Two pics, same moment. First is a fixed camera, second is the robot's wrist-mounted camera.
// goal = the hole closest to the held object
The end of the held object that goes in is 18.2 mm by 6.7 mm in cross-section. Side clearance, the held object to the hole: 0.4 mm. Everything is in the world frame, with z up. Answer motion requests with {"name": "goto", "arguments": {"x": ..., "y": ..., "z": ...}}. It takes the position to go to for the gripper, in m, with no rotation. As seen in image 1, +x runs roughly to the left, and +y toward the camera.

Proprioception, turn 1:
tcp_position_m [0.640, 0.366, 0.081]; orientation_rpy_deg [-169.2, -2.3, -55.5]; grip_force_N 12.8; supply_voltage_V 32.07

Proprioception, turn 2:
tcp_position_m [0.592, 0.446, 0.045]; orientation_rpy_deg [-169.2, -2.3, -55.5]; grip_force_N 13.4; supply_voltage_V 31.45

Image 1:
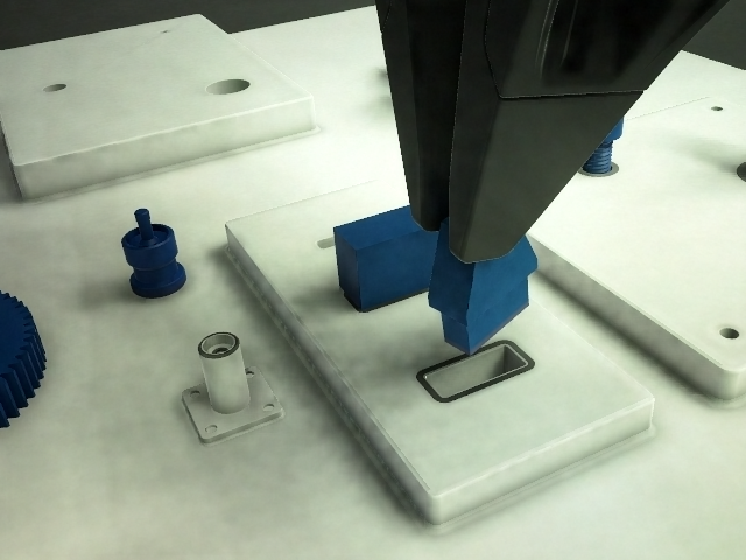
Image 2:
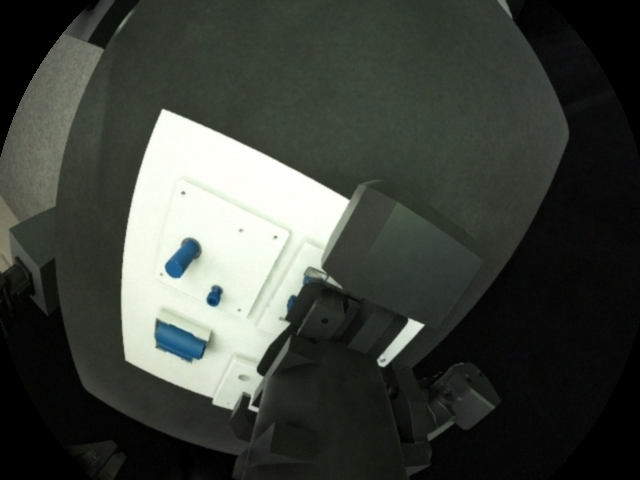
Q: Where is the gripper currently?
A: [0.592, 0.446, 0.045]
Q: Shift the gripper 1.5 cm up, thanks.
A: {"name": "goto", "arguments": {"x": 0.592, "y": 0.446, "z": 0.060}}
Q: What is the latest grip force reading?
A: 13.4 N
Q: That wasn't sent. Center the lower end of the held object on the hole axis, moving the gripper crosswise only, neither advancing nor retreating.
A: {"name": "goto", "arguments": {"x": 0.594, "y": 0.450, "z": 0.045}}
